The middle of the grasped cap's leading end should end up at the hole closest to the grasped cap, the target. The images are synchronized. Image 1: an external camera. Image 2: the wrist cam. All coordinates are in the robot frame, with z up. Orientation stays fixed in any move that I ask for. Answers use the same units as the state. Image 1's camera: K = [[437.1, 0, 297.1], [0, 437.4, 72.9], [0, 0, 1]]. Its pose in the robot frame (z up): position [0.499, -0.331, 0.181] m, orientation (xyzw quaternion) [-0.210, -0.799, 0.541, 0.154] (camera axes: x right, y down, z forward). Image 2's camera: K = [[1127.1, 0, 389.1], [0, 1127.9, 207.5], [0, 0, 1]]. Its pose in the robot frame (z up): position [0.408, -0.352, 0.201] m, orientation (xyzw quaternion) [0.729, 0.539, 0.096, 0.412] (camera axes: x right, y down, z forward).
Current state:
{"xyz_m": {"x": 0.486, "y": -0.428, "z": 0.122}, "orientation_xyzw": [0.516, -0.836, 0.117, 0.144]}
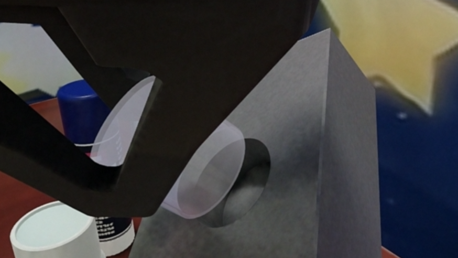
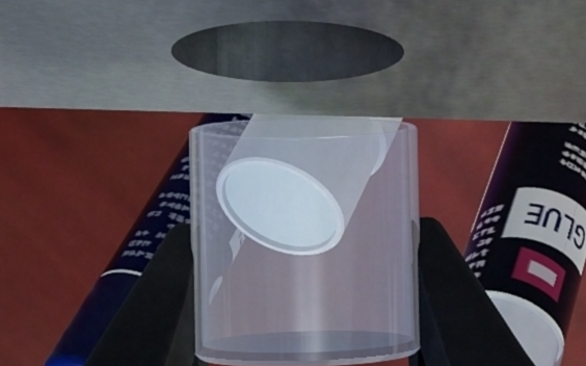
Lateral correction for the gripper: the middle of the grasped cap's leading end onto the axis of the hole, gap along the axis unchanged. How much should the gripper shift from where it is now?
{"x": -0.001, "y": -0.001, "z": 0.001}
